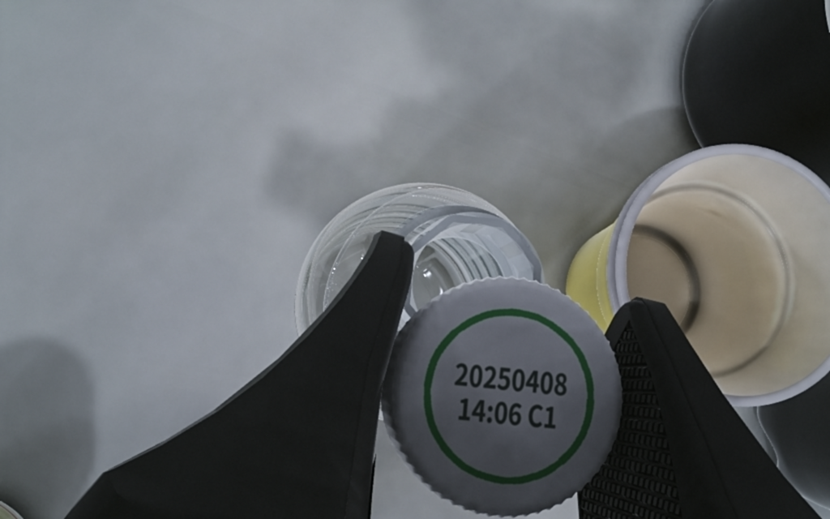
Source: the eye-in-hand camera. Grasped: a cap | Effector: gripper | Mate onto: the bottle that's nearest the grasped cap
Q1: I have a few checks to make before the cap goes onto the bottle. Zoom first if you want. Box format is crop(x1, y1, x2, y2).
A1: crop(220, 19, 720, 519)
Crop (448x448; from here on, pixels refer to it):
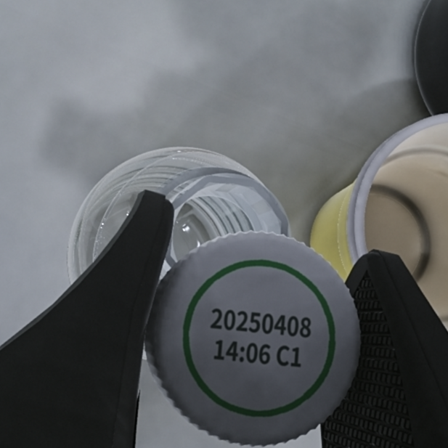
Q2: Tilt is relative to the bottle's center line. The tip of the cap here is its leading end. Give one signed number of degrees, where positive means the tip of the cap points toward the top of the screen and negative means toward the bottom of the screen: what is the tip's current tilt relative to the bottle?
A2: -2
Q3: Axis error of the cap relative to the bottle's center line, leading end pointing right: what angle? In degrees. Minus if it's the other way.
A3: 1
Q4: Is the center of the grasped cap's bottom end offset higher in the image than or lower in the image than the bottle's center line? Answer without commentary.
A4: lower
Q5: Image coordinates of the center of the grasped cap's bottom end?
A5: [241, 335]
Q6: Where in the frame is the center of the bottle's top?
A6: [227, 238]
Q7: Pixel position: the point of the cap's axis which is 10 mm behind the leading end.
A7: [253, 336]
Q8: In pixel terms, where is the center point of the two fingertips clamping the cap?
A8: [254, 262]
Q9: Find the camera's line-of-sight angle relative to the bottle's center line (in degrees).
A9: 12°
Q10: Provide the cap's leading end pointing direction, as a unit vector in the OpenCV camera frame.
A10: [-0.11, 0.12, 0.99]
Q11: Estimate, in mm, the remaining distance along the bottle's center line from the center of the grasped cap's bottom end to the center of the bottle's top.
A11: Hard to tell from nearly end-on: probably 15 to 32 mm. A look from the side would settle it.
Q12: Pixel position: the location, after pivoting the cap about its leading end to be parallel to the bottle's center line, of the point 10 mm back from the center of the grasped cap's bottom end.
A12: [255, 338]
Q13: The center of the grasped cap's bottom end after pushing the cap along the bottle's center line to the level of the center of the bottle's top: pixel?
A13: [213, 328]
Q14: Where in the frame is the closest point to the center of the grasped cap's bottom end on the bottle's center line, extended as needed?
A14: [257, 228]
